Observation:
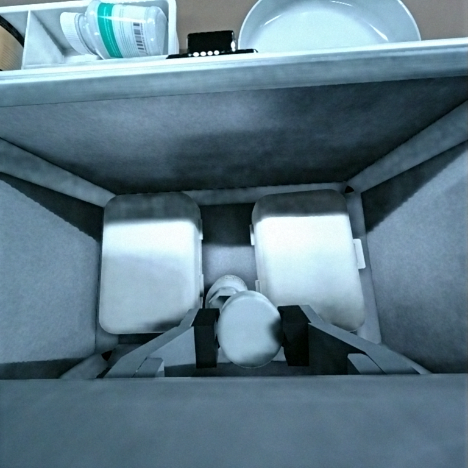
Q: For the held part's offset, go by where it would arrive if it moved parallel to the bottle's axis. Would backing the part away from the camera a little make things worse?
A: No

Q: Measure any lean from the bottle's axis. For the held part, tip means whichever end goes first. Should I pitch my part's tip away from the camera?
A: No.

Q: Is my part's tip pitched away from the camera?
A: Yes.

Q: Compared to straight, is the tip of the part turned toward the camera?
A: No

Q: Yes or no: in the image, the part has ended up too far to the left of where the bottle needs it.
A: No
